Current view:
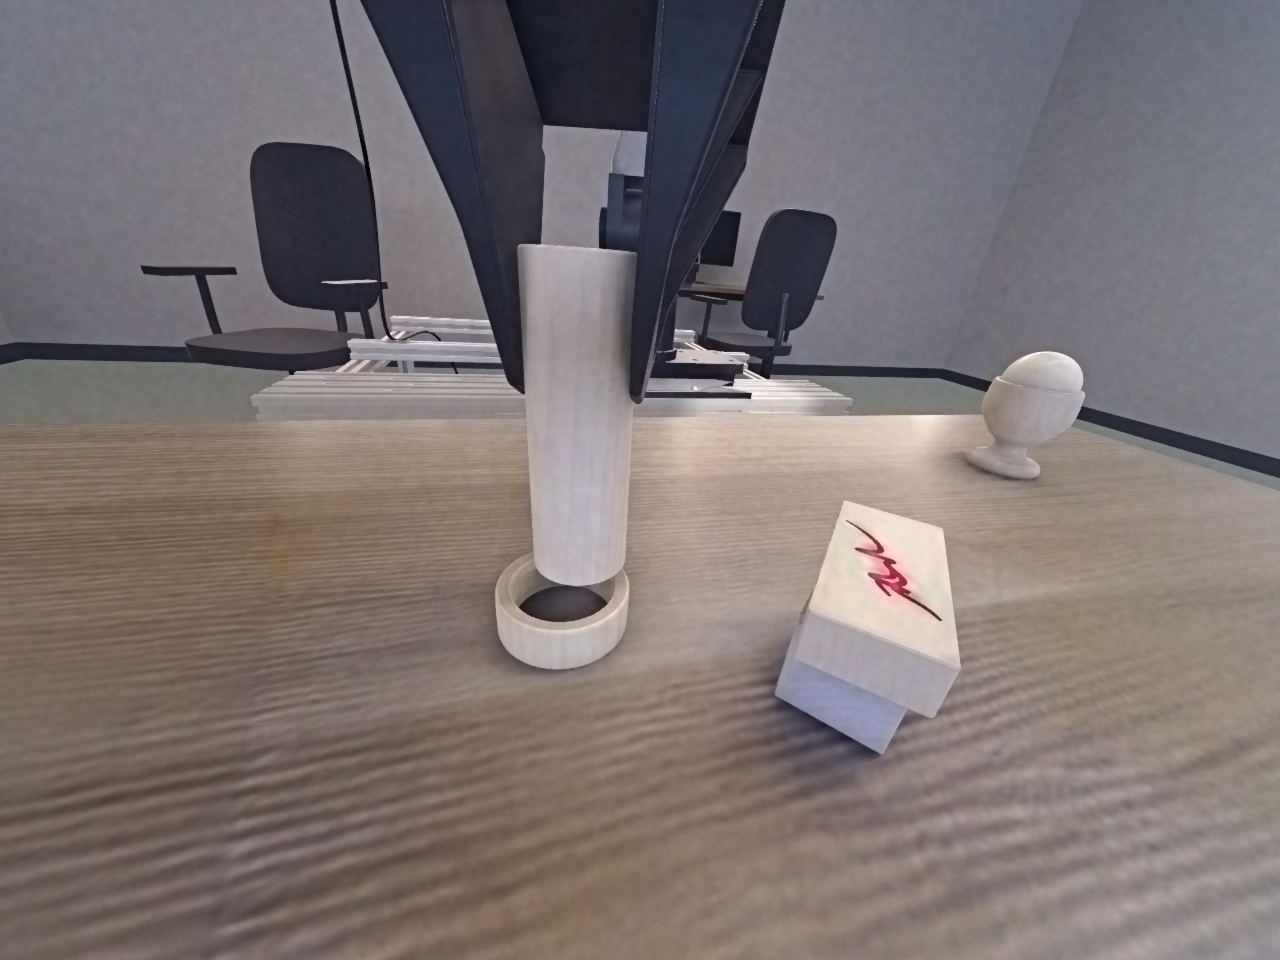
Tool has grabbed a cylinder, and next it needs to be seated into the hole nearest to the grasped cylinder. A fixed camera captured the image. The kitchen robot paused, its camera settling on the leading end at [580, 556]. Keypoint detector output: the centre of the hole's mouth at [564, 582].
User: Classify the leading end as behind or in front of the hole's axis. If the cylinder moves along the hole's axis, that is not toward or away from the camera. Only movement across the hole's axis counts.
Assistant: behind

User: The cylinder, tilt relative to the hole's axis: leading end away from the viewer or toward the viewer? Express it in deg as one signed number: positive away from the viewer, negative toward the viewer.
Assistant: -1

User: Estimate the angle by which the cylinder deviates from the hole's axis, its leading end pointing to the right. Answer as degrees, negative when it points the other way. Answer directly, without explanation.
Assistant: 1

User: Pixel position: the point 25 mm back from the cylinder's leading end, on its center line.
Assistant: [580, 490]

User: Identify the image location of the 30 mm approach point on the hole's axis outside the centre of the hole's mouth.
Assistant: [564, 501]

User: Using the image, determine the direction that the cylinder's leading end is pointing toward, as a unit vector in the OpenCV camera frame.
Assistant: [-0.06, 0.90, 0.43]

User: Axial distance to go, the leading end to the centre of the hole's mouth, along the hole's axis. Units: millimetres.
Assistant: 4 mm

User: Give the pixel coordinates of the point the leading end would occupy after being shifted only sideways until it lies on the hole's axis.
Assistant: [564, 572]

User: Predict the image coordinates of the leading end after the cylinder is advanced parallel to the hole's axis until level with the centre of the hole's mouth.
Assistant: [580, 567]
